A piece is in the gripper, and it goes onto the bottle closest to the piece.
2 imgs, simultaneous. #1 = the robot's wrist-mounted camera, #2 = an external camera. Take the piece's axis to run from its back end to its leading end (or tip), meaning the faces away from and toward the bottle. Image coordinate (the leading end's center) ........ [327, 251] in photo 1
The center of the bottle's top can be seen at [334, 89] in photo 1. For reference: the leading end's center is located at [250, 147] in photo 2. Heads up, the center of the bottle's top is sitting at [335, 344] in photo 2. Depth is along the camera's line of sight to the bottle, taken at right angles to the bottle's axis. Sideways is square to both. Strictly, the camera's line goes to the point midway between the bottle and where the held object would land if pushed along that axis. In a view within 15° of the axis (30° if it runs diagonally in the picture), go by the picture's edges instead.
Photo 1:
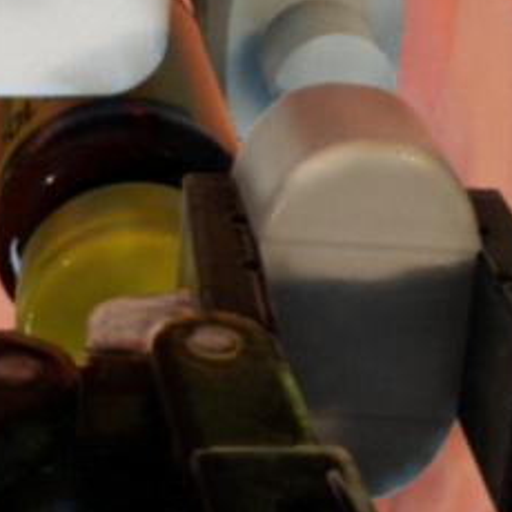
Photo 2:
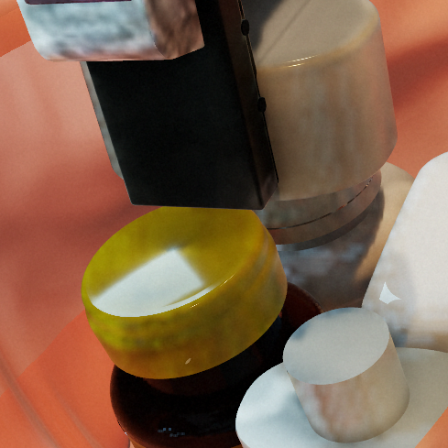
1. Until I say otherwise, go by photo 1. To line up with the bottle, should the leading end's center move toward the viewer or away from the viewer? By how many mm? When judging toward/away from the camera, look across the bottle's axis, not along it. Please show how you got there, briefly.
Photo 1: leading end at [327, 251], bottle at [334, 89]
Photo 2: leading end at [250, 147], bottle at [335, 344]
Let g be the gap along the axis, d the offset away from photo 1's camera, and s the offset to the right in photo 1
s ≈ -9.7 mm
In photo 1 it looks 18.1 mm out along the axis: 0.48 g + 0.88 d + 0.04 s = 18.1
In photo 2 it looks 32.6 mm out along the axis: 0.77 g + 0.07 d - 0.64 s = 32.6
Solving: g = 34.1 mm, d = 2.4 mm
Answer: 2.4 mm toward

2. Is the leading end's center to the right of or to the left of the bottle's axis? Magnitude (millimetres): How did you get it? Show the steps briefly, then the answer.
Leading end at [327, 251], bottle at [334, 89]
Gap along the axis ≈ 34.3 mm
Pushed straight on, it lands at [279, 127]
Its miss has a component of 65.0 px to the left
Scale that way ≈ 6.72 px/mm
Offset = 65.0 / 6.72 = 9.7 mm
Answer: 9.7 mm left

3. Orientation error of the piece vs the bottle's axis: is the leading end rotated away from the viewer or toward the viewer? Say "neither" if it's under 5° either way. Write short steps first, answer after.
If it were straight, the piece would be seen about 35° from end-on
It's seen about 28° from end-on
Its back end leans 35 - 28 = 7° toward the viewer, so its leading end points away from the viewer
Answer: away

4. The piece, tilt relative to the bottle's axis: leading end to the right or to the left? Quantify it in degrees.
0°

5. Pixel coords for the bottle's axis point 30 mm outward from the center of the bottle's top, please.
[384, 190]

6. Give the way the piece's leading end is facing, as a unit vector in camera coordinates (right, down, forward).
[0.02, -0.26, 0.96]

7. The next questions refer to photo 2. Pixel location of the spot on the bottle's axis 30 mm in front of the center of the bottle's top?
[279, 199]

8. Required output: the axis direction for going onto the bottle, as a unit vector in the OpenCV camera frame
[0.32, 0.73, 0.60]

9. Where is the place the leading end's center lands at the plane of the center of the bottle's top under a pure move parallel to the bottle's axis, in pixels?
[314, 312]
